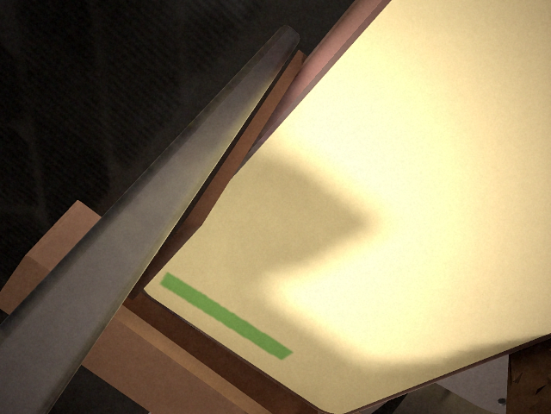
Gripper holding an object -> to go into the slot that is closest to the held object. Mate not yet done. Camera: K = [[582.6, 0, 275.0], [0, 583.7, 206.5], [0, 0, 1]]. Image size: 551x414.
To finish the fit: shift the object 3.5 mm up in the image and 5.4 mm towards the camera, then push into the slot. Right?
Not yet. Swing the object's back end 8° away from the camera, pivoting on its leading end. Then make that move, and slide it straight in.

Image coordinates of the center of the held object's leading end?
(236, 344)

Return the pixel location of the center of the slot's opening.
(212, 347)

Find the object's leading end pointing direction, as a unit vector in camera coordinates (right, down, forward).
[-0.52, 0.48, 0.71]

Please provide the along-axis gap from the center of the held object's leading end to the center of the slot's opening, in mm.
2.9

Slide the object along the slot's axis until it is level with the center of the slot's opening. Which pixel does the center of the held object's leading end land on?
(230, 348)

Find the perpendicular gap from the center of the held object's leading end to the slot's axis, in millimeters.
6.5
